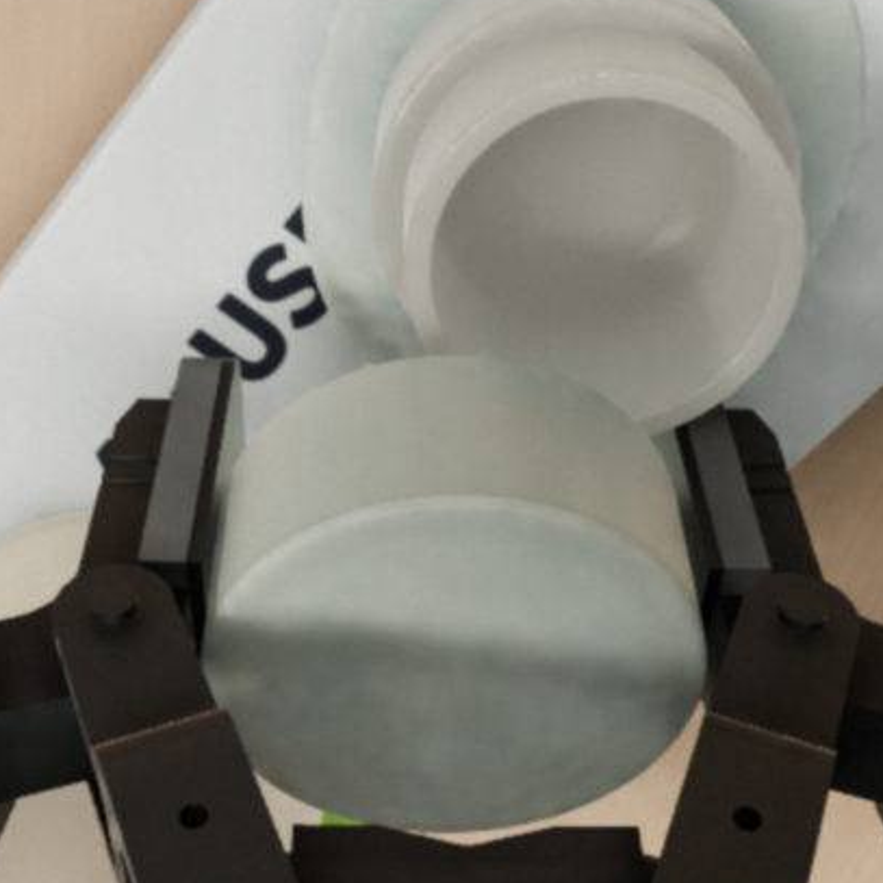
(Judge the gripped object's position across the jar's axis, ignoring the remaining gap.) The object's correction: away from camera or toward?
Toward the camera.

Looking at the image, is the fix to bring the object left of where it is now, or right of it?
The fix is to bring it right.

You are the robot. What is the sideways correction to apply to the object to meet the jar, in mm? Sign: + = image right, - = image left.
+21.5 mm

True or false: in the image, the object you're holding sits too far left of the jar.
True

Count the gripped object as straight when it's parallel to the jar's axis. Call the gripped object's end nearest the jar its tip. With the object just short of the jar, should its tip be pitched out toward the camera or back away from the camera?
Back away from the camera

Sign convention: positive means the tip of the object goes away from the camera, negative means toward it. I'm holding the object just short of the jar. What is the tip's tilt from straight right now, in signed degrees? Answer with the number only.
-10
